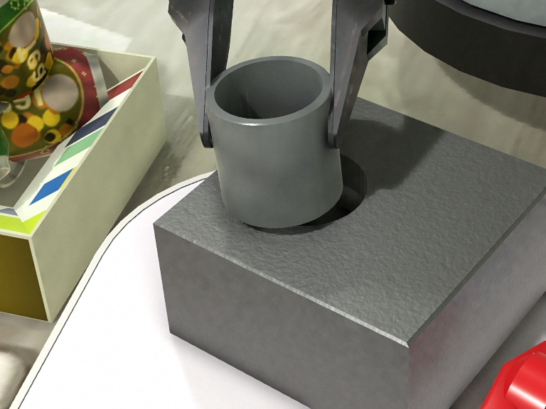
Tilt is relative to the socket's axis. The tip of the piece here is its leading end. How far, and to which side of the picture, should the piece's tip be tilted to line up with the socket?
3° to the left
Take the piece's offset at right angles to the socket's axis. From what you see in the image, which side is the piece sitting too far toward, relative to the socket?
The left
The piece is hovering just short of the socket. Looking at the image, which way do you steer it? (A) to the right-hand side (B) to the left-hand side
A
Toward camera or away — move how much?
5 mm away from the camera.
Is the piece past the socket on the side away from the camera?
No
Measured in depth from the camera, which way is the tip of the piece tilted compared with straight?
Toward the camera
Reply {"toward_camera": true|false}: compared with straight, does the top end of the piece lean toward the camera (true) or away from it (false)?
{"toward_camera": false}
